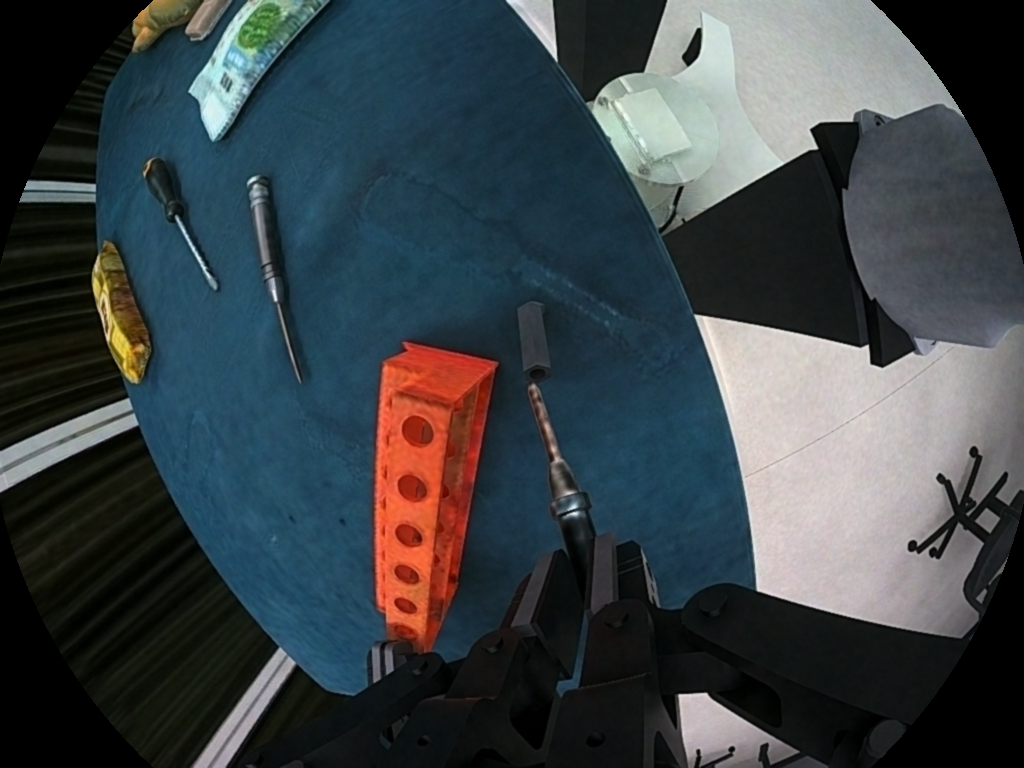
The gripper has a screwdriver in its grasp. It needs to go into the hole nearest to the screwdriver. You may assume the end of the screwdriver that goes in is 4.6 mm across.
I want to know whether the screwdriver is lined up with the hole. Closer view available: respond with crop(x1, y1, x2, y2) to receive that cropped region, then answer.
crop(480, 360, 580, 460)
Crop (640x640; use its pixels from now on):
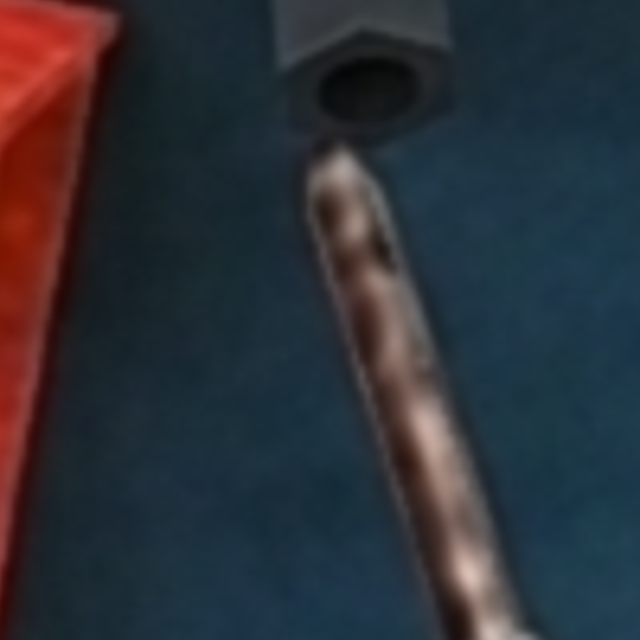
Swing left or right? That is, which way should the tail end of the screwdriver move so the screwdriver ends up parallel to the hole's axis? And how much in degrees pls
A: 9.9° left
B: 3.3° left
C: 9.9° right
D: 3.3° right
A
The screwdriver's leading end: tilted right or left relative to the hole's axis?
left
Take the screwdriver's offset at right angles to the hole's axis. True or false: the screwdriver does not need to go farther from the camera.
False
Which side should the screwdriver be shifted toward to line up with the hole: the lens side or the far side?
the far side
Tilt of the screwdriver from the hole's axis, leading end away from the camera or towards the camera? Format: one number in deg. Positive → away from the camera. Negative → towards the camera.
-5.0
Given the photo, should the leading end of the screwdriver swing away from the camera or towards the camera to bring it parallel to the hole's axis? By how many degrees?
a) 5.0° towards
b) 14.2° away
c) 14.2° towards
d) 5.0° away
d
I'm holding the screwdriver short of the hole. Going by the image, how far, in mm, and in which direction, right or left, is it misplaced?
3.0 mm, left
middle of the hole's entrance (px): (369, 91)
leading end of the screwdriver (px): (327, 148)
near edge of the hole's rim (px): (365, 56)
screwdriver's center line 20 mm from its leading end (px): (420, 433)
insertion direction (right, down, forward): [-0.05, -0.79, 0.61]
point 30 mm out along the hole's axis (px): (421, 512)
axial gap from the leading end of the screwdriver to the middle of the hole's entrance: 5.1 mm
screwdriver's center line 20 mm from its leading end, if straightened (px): (358, 431)
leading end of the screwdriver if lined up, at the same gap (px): (377, 155)
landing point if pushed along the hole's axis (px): (320, 83)
